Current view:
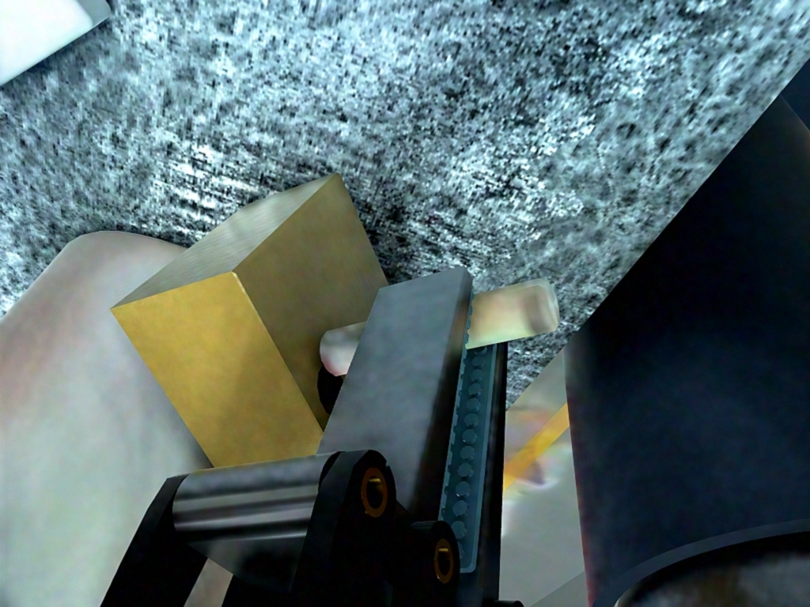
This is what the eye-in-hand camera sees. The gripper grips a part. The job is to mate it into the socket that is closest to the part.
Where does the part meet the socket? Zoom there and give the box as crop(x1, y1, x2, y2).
crop(200, 230, 430, 460)
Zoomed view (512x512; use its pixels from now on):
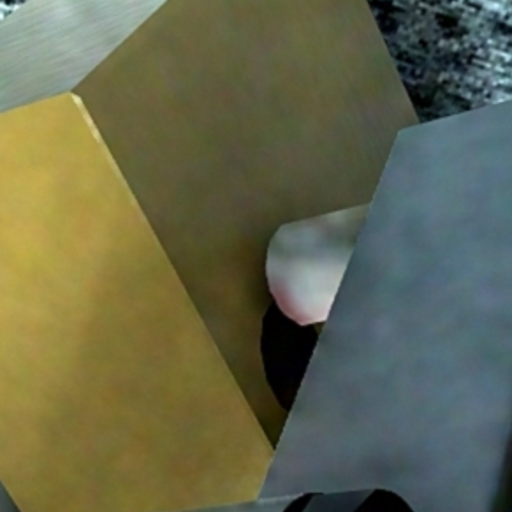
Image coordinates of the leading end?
(290, 275)
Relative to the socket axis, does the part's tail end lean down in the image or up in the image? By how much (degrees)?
0 degrees
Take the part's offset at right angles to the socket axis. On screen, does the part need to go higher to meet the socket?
No
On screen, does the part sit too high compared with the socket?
Yes
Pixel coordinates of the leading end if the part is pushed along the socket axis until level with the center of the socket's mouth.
(276, 278)
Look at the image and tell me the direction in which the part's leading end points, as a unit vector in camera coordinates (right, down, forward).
[-0.87, 0.22, 0.45]
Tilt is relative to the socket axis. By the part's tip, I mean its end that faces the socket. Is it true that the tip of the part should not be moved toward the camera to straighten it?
No
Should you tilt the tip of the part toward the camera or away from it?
toward
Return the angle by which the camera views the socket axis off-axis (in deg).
61 degrees
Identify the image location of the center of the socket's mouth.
(293, 356)
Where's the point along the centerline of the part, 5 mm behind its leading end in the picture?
(324, 268)
